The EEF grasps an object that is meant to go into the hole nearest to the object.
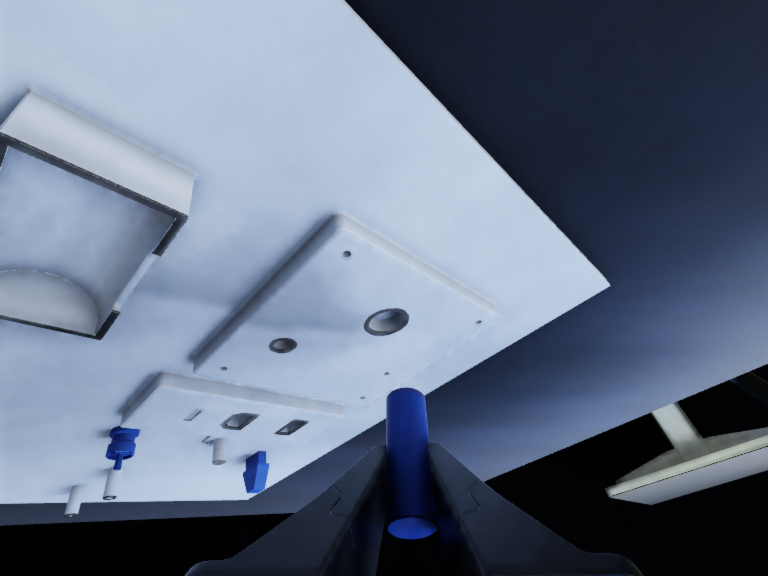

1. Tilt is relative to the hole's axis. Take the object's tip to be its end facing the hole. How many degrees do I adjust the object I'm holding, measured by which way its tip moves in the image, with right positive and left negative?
-9°

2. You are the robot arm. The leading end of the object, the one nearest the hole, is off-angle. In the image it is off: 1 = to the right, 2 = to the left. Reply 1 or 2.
1

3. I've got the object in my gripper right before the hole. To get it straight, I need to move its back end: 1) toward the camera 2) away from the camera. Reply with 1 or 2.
2

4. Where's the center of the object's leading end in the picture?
(405, 399)

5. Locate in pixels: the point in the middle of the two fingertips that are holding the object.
(411, 451)

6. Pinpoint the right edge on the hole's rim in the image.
(404, 317)

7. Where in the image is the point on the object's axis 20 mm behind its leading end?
(407, 443)

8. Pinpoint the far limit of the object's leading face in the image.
(407, 411)

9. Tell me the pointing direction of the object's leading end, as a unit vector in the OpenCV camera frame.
[0.00, -0.58, 0.81]

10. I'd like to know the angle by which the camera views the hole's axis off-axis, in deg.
57

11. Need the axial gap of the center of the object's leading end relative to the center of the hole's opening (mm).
37.7

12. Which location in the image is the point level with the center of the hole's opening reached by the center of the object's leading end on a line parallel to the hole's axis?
(386, 325)

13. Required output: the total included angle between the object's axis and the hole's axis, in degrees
19
